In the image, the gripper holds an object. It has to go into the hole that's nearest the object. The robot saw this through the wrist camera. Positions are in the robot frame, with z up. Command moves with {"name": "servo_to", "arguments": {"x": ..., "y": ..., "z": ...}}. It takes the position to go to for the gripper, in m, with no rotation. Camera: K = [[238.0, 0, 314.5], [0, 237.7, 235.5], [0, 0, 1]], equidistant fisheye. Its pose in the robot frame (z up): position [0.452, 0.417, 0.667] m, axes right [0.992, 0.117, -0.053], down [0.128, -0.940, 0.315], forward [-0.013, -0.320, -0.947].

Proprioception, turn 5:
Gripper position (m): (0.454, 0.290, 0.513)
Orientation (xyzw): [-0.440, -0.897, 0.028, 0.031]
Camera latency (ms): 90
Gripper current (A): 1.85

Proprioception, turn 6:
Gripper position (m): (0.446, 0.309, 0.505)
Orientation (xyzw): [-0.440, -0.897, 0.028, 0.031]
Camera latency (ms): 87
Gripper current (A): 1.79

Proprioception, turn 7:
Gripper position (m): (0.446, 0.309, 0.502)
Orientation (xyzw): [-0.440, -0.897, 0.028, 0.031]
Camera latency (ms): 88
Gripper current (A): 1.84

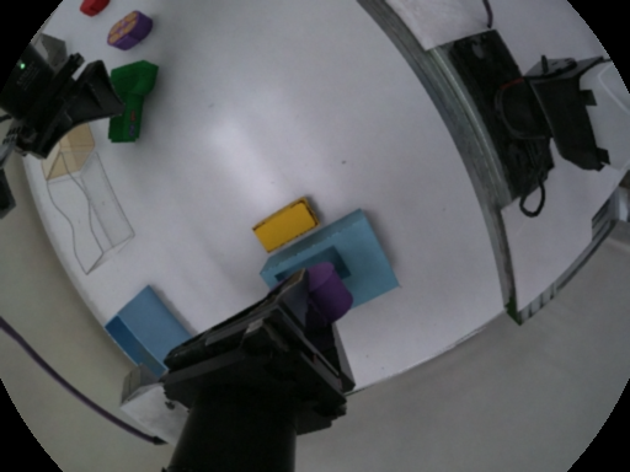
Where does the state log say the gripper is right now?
(0.446, 0.309, 0.502)
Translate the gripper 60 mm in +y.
{"name": "servo_to", "arguments": {"x": 0.446, "y": 0.369, "z": 0.502}}
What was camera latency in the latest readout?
88 ms
